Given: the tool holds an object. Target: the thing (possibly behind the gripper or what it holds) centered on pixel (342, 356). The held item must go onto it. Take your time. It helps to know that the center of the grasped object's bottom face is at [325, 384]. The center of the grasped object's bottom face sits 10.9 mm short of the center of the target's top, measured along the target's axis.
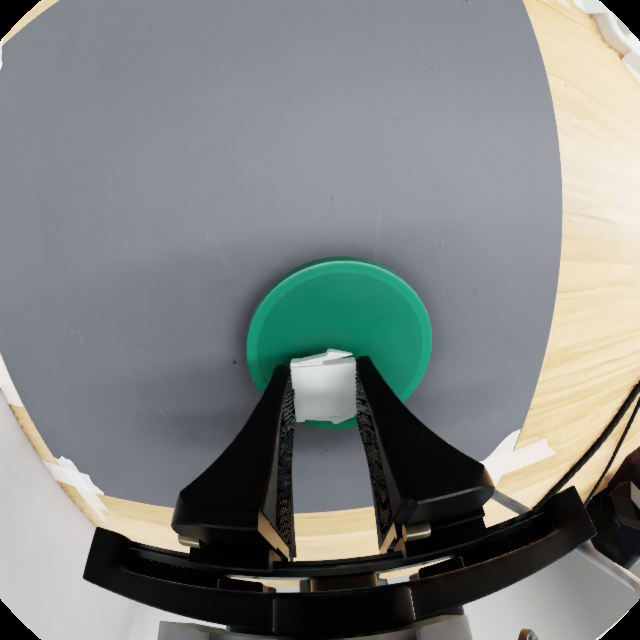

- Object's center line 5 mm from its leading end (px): [325, 388]
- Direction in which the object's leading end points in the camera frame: [-0.02, -0.10, 0.99]
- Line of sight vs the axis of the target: 28°
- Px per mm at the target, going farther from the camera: 2.0
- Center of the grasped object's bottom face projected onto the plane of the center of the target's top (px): [323, 371]
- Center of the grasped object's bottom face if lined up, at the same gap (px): [345, 368]

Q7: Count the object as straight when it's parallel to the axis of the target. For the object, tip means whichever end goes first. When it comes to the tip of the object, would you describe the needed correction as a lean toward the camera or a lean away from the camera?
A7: Toward

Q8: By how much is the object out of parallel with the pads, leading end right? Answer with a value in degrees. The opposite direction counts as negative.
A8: 0

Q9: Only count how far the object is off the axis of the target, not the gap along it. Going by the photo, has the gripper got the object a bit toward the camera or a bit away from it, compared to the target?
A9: A bit away from the camera, 6 mm.
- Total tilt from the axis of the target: 14°
